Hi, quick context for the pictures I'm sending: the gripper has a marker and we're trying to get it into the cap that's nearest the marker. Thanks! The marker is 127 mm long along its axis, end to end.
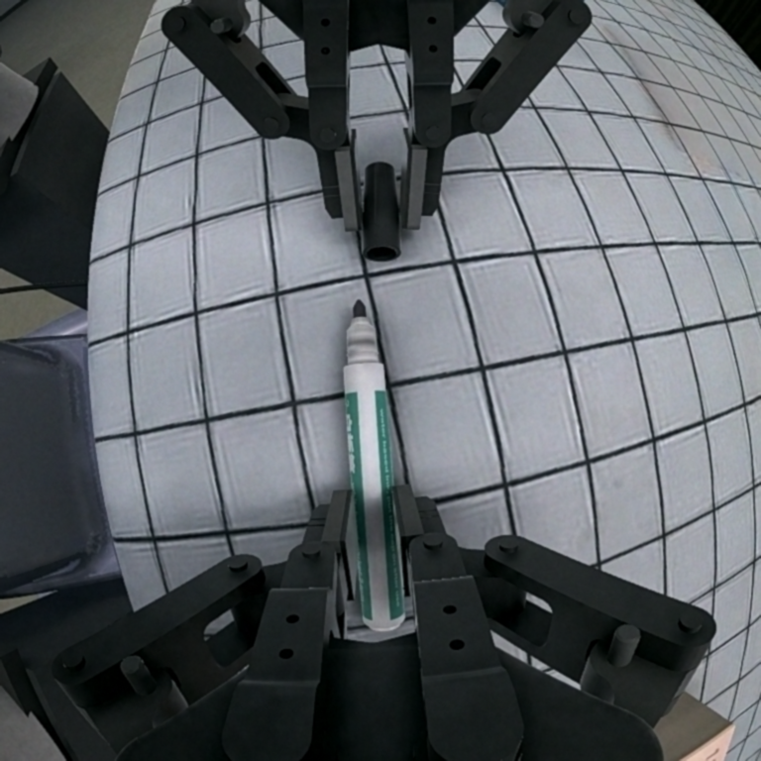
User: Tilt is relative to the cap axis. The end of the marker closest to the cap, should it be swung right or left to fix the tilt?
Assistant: It should be swung right.
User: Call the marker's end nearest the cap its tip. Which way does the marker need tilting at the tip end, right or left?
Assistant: Right
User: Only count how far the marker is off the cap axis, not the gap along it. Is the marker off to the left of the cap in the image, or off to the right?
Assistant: It's off to the left.
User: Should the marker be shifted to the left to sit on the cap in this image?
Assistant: No
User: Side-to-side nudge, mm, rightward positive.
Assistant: 9 mm
